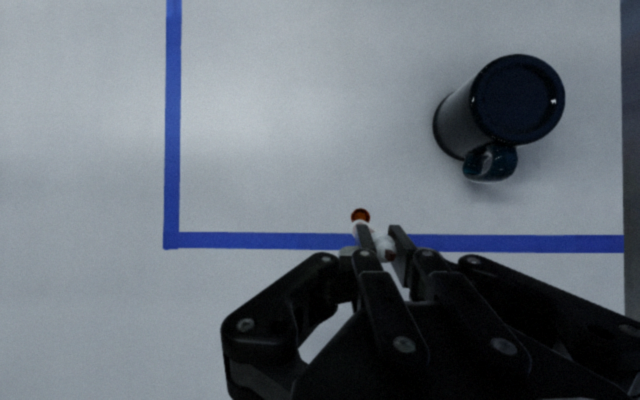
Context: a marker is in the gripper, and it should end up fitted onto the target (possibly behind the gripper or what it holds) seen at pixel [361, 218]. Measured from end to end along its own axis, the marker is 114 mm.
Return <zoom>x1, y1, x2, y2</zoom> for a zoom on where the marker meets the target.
<zoom>320, 170, 420, 270</zoom>
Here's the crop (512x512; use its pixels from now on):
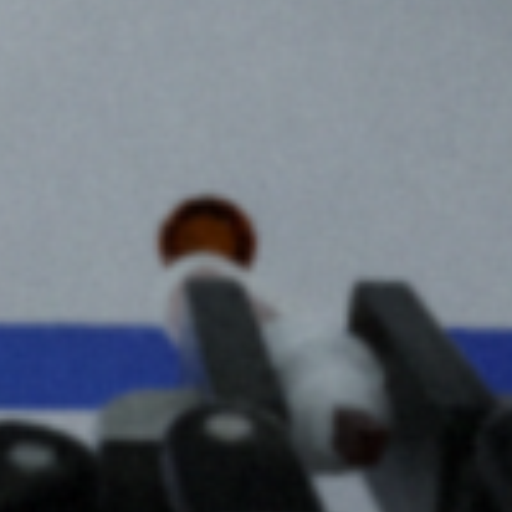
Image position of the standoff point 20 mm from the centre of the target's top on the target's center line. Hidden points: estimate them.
(222, 252)
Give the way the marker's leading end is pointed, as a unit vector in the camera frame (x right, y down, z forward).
[0.01, -0.02, 1.00]
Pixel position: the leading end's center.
(203, 301)
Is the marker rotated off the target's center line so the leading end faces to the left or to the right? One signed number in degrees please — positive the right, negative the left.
-3
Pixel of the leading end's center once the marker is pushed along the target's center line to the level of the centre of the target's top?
(201, 298)
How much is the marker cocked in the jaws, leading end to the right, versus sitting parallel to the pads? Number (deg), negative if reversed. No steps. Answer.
-1
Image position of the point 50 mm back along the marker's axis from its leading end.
(253, 345)
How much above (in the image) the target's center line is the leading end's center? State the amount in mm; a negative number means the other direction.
-9.8
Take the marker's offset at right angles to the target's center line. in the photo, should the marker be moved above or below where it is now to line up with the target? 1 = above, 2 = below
1
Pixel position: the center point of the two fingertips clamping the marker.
(289, 354)
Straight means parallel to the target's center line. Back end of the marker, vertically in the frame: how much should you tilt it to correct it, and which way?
2°, up
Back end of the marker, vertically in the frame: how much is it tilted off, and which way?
2°, down
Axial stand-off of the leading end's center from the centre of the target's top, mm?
Unclear from nearly end-on: about 0 to 15 mm. A side view would settle it.
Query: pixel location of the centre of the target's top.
(210, 245)
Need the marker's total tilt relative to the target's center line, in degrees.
3 degrees
